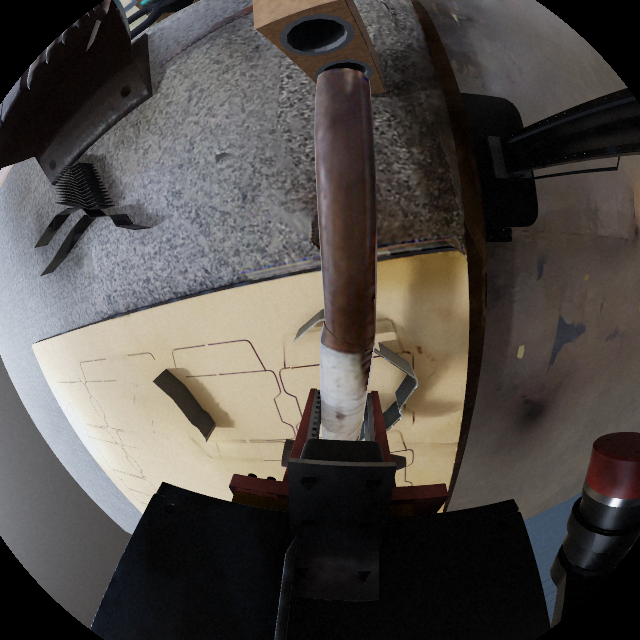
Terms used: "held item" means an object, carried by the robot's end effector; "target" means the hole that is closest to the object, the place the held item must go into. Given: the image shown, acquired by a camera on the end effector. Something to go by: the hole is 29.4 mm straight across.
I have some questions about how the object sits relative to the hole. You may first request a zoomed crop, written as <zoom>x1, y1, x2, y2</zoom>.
<zoom>200, 0, 550, 350</zoom>
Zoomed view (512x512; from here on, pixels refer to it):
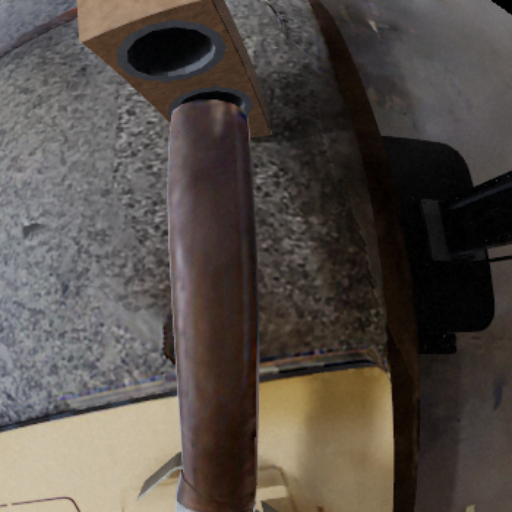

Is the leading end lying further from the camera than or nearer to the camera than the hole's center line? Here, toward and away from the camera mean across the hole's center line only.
Further
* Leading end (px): [209, 117]
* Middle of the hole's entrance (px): [171, 53]
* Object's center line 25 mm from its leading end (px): [211, 177]
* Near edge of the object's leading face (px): [207, 97]
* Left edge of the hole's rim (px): [127, 61]
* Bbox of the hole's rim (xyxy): [127, 27, 215, 76]
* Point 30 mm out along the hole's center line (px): [182, 117]
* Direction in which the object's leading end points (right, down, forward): [-0.01, -0.94, -0.34]
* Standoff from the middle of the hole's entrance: 0.0252 m
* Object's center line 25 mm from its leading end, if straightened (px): [219, 177]
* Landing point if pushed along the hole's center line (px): [199, 66]
